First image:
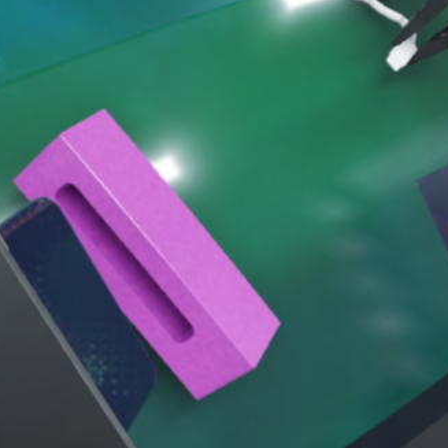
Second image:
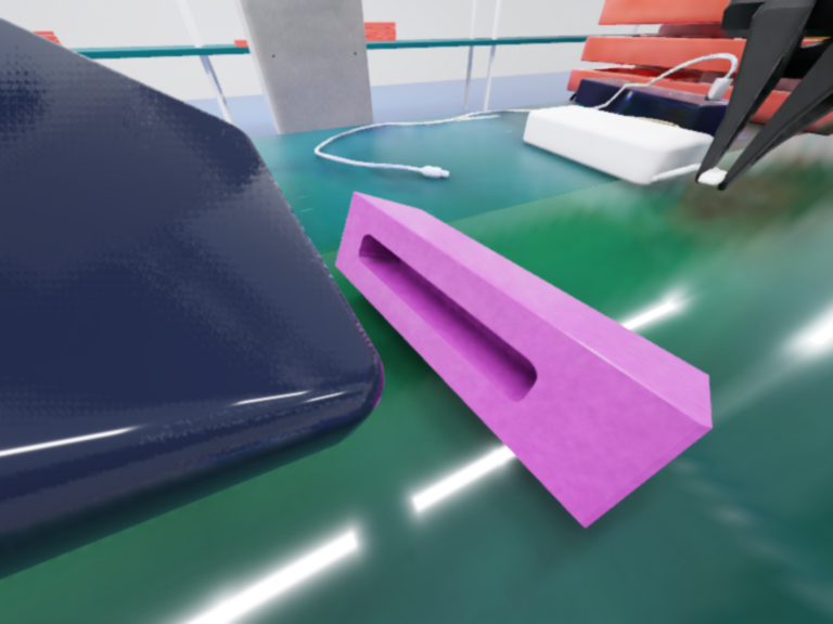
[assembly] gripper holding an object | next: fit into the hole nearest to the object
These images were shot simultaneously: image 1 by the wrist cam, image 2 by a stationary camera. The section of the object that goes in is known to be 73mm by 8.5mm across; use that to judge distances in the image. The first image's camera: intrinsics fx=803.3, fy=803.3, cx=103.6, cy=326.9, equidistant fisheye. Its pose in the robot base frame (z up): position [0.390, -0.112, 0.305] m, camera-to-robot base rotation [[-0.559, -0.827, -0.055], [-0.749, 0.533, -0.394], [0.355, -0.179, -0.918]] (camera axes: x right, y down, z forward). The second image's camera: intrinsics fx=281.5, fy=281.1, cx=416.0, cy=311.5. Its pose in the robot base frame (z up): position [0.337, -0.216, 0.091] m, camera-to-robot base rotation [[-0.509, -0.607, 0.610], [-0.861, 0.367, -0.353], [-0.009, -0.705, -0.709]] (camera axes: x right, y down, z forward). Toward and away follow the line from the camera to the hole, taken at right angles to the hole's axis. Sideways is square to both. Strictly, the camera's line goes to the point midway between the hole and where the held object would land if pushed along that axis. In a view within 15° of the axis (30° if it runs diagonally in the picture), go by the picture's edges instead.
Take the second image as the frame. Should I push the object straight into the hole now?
Not yet. Tilt the object's back end 5.0° down in the image and 4.7° away from the camera, pivoting on its leading end. Turn it 11.7° counterclockwise, as seen from its back end. Move the object 13.0 mm down in the image and 5.3 mm away from the camera. Then slide it straight in.
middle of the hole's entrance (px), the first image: (125, 263)
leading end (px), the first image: (98, 289)
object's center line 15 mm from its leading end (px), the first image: (82, 308)
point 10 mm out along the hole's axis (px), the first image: (113, 274)
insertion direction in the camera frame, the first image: [0.44, -0.47, 0.76]
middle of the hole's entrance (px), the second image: (423, 298)
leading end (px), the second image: (294, 235)
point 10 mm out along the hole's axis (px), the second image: (398, 299)
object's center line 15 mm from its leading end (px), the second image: (188, 211)
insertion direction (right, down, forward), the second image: [0.71, -0.07, 0.70]
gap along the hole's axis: 39.6 mm
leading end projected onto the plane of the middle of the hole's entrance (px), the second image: (439, 253)
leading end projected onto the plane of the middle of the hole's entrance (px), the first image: (147, 242)
